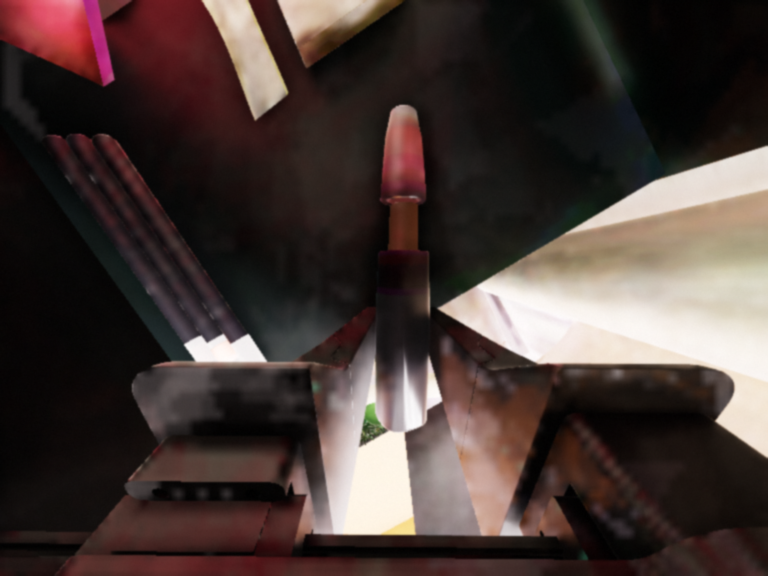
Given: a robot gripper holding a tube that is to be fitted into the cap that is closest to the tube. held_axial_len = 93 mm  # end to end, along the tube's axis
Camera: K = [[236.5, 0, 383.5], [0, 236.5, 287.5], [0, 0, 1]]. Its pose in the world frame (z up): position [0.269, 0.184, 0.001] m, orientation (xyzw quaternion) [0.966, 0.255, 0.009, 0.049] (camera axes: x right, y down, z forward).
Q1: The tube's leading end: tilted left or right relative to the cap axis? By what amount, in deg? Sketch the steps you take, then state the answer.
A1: Leading end at [403, 204]
50 mm back along its center line: [402, 323]
If it were straight, that would be at [402, 323]
The difference has a component of 0.3 px left
At about 2.31 px/mm, that's 0.3 / 2.31 = 0.1 mm
Its rear end leans asin(0.1 / 50) = 0° that way
Answer: 0 degrees

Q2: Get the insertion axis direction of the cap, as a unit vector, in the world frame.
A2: [-0.49, 0.87, 0.00]

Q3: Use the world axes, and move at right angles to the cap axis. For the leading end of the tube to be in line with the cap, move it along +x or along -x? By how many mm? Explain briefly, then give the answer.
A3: Move right ≈ -0.3 mm, along [0.87, 0.49, 0.07]
Move farther from the camera ≈ 1.7 mm, along [0.06, 0.04, -1.00]
x: -0.3 × 0.87 + 1.7 × 0.06 = -0.2 mm
Answer: 0.2 mm -x

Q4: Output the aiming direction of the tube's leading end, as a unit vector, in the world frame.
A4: [-0.49, 0.87, -0.02]

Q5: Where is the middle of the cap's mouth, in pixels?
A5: [403, 201]

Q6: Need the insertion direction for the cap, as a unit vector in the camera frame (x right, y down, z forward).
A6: [0.00, -1.00, -0.10]

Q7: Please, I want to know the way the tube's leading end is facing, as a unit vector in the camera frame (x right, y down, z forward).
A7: [0.01, -1.00, -0.08]

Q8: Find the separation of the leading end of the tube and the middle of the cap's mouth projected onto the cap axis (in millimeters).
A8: 1.8

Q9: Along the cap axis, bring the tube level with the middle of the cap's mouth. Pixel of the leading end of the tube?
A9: [403, 200]
